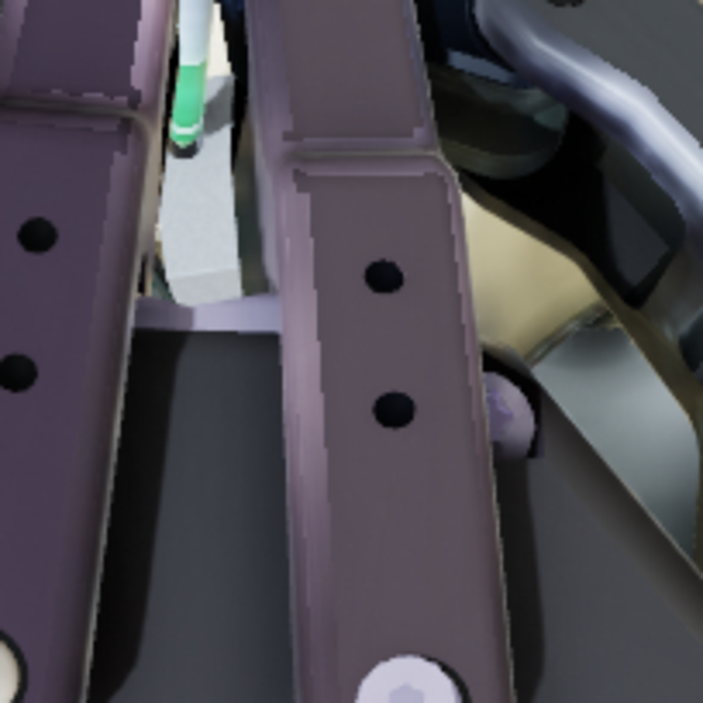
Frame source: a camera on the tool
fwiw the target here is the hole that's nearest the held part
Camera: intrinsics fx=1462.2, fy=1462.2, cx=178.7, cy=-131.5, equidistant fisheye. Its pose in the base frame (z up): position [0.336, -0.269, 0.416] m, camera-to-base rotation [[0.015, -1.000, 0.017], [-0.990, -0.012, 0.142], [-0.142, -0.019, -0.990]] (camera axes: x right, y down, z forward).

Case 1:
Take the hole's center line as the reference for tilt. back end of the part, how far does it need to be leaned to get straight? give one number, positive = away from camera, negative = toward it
+7°

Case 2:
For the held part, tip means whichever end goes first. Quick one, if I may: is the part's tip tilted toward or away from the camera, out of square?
Away

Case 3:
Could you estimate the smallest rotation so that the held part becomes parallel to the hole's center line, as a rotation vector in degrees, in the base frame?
[-7, 5, 4]

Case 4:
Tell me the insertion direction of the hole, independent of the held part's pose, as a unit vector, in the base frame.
[-0.53, 0.00, -0.85]

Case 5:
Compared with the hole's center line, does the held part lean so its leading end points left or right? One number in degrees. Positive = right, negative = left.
-6

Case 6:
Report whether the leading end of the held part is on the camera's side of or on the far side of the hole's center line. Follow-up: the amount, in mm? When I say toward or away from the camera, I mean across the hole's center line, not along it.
camera's side, 1.8 mm

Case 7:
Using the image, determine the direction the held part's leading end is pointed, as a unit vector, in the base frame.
[-0.45, 0.14, -0.88]
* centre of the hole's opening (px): (184,141)
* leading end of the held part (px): (183,143)
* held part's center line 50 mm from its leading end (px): (188,59)
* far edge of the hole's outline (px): (179,123)
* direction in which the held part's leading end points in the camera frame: [-0.02, 0.47, 0.88]
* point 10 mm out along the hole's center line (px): (178,122)
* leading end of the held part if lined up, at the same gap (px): (182,135)
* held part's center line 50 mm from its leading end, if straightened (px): (151,35)
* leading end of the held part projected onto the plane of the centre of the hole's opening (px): (184,149)
